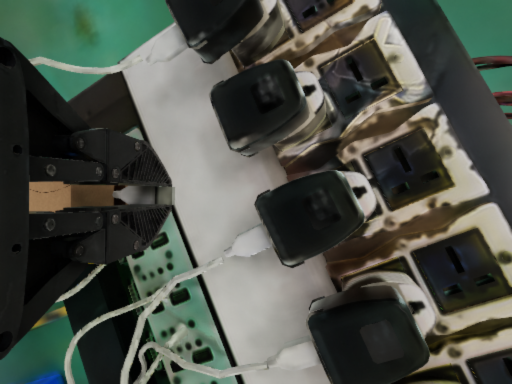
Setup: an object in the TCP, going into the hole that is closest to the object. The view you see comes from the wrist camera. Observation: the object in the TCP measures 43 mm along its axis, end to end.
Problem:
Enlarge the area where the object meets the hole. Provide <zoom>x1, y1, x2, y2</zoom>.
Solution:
<zoom>70, 140, 210, 280</zoom>
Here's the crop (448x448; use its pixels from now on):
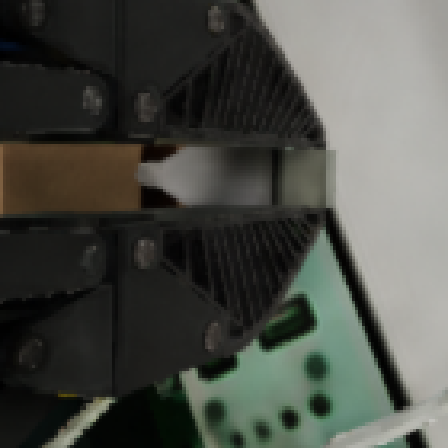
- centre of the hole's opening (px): (159, 182)
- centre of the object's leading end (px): (143, 174)
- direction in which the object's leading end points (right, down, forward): [-0.99, -0.02, 0.14]
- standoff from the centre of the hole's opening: 3.6 mm
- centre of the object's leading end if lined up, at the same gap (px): (173, 182)
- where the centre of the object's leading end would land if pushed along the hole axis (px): (129, 174)
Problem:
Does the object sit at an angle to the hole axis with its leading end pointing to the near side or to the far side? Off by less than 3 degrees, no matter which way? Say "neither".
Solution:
near side
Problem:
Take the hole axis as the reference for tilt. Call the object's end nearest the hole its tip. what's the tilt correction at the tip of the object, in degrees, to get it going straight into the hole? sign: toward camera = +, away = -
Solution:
-6°
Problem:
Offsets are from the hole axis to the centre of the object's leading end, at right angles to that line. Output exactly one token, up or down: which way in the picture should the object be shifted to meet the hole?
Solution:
down
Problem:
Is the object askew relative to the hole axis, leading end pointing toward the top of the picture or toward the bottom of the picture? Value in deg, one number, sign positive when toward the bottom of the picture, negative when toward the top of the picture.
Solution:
-1
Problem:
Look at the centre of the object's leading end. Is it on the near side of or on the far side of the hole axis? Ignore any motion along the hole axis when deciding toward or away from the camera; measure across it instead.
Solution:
near side
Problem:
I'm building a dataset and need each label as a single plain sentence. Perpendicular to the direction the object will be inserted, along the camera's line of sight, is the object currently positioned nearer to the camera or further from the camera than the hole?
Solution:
It is positioned nearer to the camera.
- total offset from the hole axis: 9.6 mm
